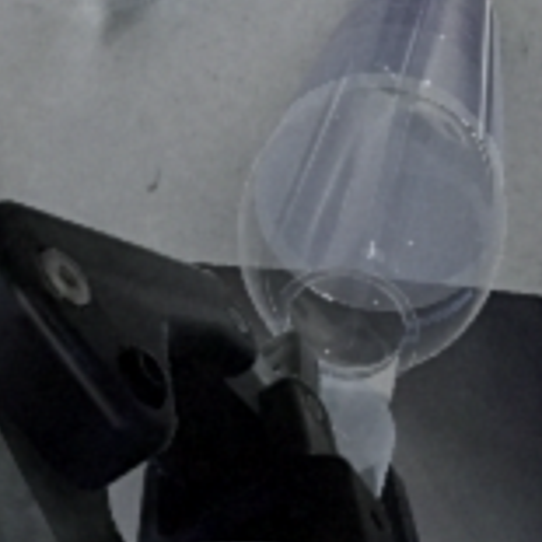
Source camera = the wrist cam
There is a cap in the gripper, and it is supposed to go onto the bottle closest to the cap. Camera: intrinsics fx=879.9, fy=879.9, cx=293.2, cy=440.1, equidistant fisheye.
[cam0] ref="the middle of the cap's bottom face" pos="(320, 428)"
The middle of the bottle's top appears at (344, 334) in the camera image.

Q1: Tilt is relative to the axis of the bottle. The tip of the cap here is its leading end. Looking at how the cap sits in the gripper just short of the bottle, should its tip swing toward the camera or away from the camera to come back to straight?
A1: Its tip should swing 5° toward the camera.
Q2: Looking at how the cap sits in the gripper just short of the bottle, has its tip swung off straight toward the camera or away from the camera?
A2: Its tip has swung 5° away from the camera.
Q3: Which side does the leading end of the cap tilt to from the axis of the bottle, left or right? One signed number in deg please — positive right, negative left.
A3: 5
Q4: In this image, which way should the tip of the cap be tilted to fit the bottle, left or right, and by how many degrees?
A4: Left, 5 degrees
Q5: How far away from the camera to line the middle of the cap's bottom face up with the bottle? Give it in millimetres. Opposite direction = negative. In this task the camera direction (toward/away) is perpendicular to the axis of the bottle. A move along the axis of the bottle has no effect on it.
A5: 0.0
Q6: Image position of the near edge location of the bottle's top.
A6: (360, 272)
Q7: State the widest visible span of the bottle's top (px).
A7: 149 px
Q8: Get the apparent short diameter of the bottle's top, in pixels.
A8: 120 px
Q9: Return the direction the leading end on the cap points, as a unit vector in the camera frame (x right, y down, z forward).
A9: [0.26, -0.56, 0.79]
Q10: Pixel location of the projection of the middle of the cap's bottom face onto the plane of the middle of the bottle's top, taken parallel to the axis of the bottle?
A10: (344, 334)
